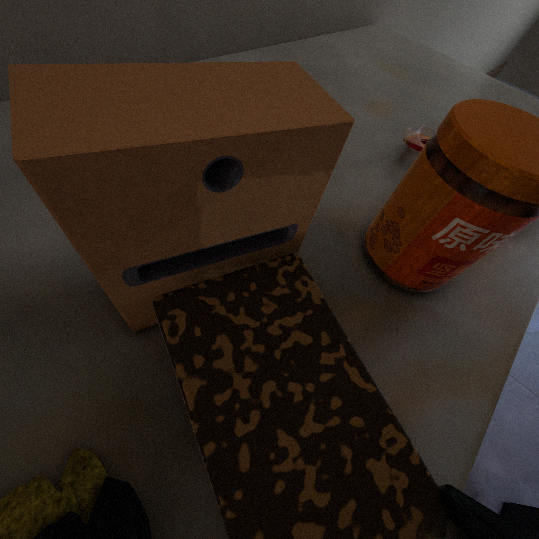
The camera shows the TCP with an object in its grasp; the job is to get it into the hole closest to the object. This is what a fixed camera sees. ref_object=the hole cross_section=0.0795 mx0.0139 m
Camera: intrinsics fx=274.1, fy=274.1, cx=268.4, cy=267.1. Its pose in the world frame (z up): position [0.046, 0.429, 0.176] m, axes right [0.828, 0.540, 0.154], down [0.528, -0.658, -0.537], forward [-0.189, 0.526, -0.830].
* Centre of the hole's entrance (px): [220, 252]
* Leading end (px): [231, 274]
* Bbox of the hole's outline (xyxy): [134, 226, 290, 283]
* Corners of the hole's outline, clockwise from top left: [134, 267], [290, 226], [284, 241], [141, 283]
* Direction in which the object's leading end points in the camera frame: [-0.44, -0.82, 0.36]
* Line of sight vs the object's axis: 67 deg
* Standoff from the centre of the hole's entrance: 11.9 mm
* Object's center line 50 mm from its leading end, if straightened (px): [275, 368]
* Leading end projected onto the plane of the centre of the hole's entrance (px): [222, 256]
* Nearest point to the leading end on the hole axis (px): [229, 271]

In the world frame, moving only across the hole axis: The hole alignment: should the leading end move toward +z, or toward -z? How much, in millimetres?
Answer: +z, 4.0 mm

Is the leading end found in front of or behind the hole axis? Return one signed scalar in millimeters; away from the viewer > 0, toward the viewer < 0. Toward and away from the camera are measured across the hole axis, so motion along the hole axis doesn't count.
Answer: 4.2

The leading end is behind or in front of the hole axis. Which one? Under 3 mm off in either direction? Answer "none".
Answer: Behind

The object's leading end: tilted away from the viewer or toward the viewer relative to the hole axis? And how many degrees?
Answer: Toward, 5 deg

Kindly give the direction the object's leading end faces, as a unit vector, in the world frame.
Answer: [-0.86, 0.50, 0.08]

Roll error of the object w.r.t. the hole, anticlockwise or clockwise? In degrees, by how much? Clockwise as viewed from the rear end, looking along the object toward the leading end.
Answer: Clockwise, 2 deg

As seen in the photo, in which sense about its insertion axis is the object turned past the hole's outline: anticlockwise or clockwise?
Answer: clockwise

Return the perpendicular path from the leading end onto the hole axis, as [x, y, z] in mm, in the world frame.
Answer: [-0.7, -1.2, 4.0]

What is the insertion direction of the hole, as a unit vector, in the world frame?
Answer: [-0.86, 0.51, 0.00]
